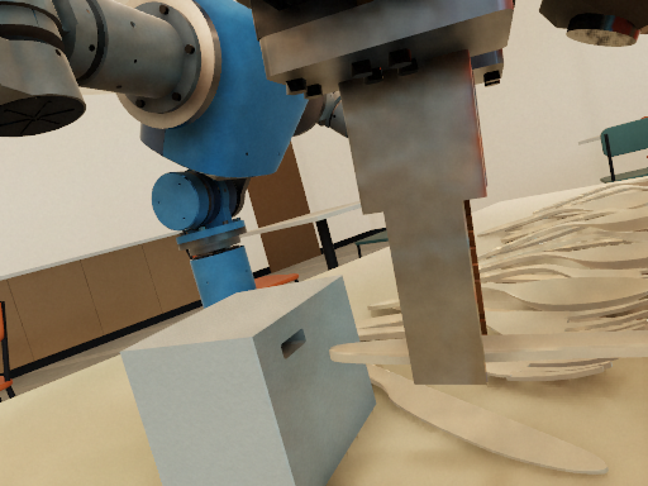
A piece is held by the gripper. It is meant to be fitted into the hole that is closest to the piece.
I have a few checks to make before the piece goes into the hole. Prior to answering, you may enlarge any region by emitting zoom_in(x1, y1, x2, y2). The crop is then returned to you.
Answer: zoom_in(240, 240, 450, 450)
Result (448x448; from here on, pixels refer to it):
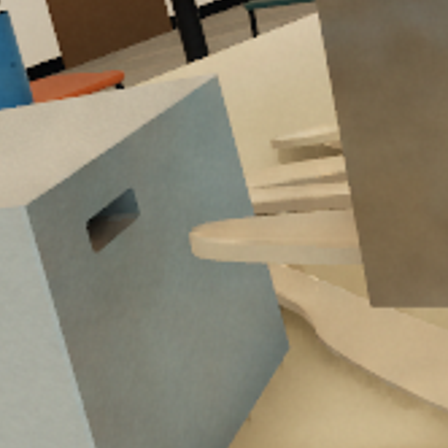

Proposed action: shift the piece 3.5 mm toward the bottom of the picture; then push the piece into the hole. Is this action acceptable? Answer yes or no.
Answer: No. That move goes the wrong way. Tilt the piece's tail end 3° toward the top of the picture and 8° to the near side, pivoting on its leading end. Shift the piece 3.5 mm toward the top of the picture. Then guide it straight in.
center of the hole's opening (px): (114, 219)
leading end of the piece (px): (192, 240)
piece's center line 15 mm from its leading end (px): (311, 236)
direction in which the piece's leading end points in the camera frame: [-0.93, 0.12, 0.35]
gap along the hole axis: 11.4 mm
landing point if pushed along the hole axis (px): (114, 247)
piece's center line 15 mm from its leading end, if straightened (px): (305, 231)
